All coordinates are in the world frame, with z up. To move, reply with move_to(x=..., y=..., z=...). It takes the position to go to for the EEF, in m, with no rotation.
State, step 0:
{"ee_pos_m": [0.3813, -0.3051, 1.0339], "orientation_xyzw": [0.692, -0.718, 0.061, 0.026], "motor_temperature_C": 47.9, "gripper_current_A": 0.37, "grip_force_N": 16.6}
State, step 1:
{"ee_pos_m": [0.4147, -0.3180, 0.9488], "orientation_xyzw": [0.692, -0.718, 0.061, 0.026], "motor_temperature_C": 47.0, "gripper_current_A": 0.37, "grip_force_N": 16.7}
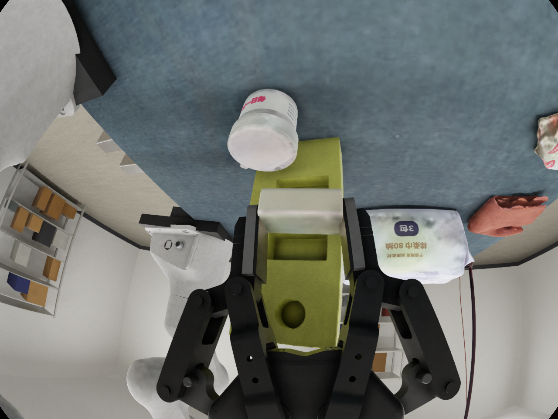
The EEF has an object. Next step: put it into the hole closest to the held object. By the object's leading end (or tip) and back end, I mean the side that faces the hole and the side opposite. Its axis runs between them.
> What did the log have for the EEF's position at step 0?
[0.3813, -0.3051, 1.0339]
